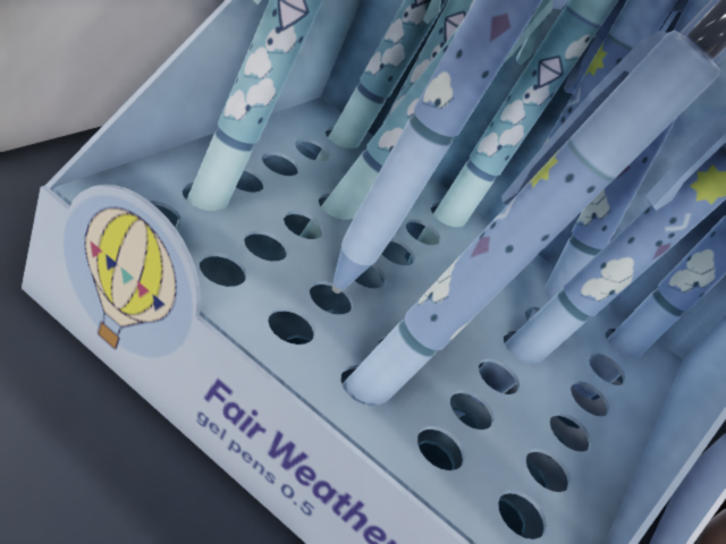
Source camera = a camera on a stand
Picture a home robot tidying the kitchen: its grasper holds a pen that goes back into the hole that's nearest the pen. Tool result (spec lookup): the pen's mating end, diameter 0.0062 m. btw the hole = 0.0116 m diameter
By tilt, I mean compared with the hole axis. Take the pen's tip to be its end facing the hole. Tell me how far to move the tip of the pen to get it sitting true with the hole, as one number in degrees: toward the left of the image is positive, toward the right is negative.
-4°
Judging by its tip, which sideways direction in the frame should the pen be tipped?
Right
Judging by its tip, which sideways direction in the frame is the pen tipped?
Left
